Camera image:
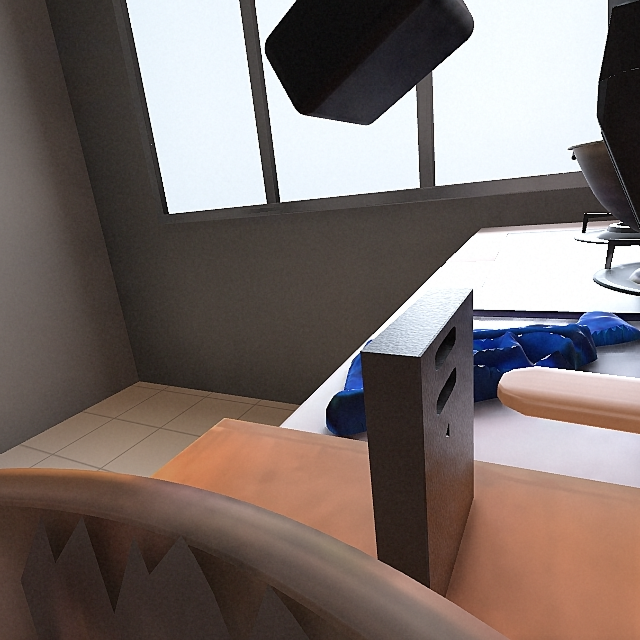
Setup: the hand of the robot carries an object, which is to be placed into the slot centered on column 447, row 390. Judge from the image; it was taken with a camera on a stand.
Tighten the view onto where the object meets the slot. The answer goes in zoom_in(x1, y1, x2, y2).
zoom_in(310, 250, 620, 560)
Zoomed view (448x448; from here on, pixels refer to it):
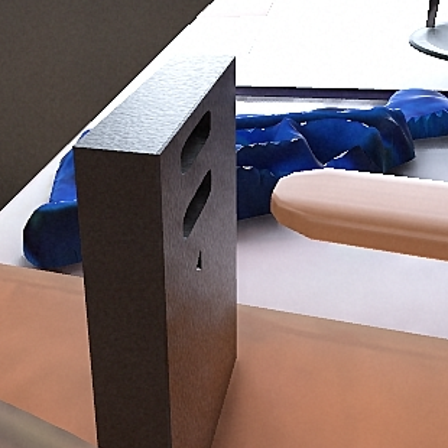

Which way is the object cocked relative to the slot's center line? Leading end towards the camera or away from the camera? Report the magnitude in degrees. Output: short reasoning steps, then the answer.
If it were straight, the object would be seen about 84° from end-on
It's seen about 80° from end-on
Its rear end leans 84 - 80 = 4° towards the camera, so its leading end points away from the camera
Answer: away, 4°

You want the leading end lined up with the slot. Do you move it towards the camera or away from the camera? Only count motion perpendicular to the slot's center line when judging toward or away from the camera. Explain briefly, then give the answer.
Leading end at (275, 195), slot at (198, 202)
Gap along the axis ≈ 15.7 mm
Pushed straight in, it lands at (195, 185)
Its miss has a component of 4.3 px towards the camera
Scale that way ≈ 1.03 px/mm
Offset = 4.3 / 1.03 = 4.2 mm
Answer: away

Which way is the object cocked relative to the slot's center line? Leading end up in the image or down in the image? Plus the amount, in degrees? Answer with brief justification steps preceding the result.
Leading end at (275, 195)
20 mm back along its center line: (393, 208)
If it were straight, that would be at (393, 208)
The difference has a component of 0.4 px up in the image
At about 5.53 px/mm, that's 0.4 / 5.53 = 0.1 mm
Its rear end leans asin(0.1 / 20) = 0° that way
Answer: 0°

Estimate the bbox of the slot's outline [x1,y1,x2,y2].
[182, 169, 211, 240]

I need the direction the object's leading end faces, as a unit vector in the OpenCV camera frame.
[-0.84, -0.04, 0.55]
